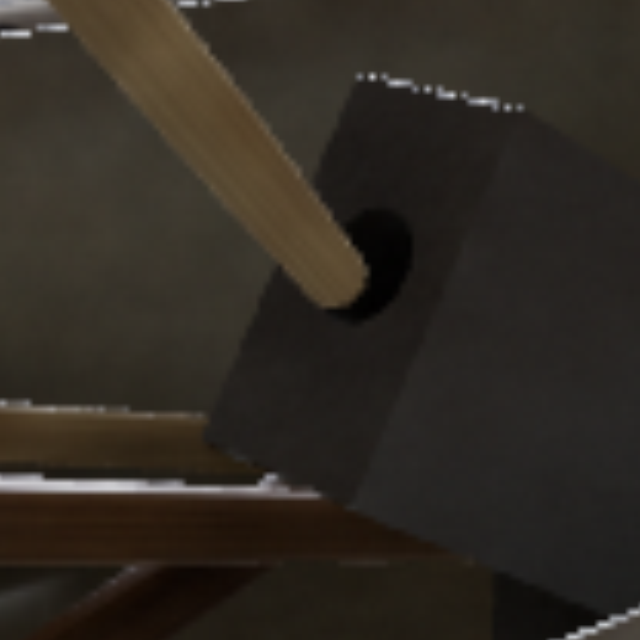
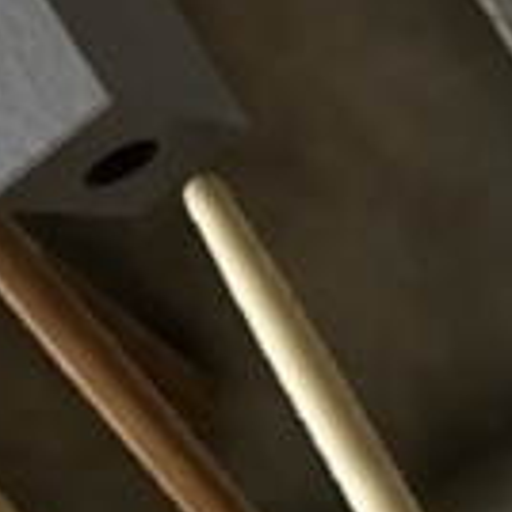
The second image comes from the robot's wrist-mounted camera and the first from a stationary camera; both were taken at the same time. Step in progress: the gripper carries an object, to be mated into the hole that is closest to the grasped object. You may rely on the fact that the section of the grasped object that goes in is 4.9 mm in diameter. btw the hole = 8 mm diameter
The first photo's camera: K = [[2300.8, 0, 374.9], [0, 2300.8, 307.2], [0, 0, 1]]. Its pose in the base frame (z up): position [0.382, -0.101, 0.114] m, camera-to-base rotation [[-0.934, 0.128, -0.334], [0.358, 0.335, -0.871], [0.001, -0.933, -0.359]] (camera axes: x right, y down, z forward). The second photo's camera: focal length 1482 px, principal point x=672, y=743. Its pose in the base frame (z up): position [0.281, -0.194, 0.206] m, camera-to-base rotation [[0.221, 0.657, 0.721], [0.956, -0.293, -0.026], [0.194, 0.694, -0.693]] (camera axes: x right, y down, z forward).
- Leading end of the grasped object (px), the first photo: x=344, y=287
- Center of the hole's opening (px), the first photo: x=365, y=265
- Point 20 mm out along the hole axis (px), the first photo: x=137, y=146
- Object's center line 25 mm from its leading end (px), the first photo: x=124, y=19
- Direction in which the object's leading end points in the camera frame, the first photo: [0.46, 0.57, 0.68]
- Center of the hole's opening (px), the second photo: x=121, y=163
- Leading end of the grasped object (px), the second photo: x=199, y=185
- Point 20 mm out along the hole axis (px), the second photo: x=244, y=353
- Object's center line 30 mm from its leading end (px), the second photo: x=352, y=449
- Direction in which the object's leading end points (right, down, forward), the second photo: [-0.50, -0.86, 0.12]
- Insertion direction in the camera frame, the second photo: [-0.51, -0.84, -0.18]
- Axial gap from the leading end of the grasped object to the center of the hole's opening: 4.9 mm
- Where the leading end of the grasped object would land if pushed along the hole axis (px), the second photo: x=169, y=137
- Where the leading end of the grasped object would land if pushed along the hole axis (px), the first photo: x=396, y=314
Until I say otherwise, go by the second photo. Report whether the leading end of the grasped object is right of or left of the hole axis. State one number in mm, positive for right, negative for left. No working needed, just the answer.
5.1
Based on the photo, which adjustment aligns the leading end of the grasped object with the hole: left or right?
Left
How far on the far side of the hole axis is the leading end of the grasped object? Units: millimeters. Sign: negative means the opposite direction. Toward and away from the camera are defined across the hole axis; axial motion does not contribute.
0.4
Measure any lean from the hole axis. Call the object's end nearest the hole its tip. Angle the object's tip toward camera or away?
toward
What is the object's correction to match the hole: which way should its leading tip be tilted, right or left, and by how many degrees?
Left, 3 degrees
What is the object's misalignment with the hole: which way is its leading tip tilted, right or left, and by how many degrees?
Right, 3 degrees
